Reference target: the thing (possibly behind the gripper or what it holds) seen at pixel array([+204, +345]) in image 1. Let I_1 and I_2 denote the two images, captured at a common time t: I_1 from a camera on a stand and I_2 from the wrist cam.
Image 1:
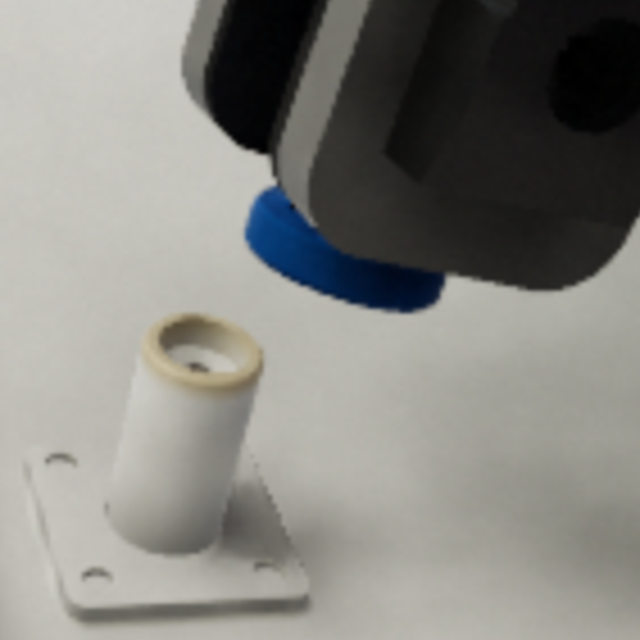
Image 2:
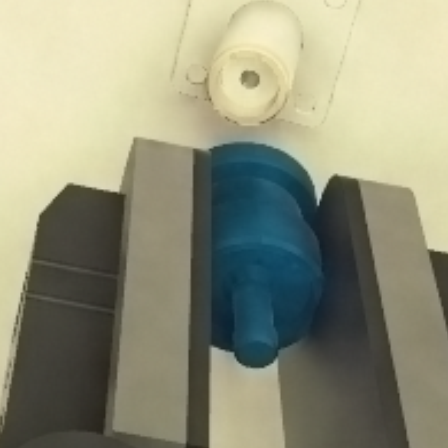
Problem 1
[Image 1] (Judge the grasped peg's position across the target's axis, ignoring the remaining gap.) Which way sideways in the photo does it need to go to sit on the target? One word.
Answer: left
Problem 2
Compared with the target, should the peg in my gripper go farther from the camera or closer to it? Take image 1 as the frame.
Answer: It should go closer to the camera.
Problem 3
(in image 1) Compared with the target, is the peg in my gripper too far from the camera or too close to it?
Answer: It's too far from the camera.
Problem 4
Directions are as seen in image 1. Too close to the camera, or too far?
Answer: Too far.
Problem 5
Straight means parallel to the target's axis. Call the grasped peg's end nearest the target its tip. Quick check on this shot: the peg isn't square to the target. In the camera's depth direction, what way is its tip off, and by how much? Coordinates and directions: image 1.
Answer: Toward the camera, 14°
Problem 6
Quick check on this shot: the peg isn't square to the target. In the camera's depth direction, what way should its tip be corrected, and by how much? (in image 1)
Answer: Away from the camera, 14°
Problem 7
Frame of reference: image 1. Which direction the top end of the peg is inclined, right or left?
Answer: It is inclined to the right.
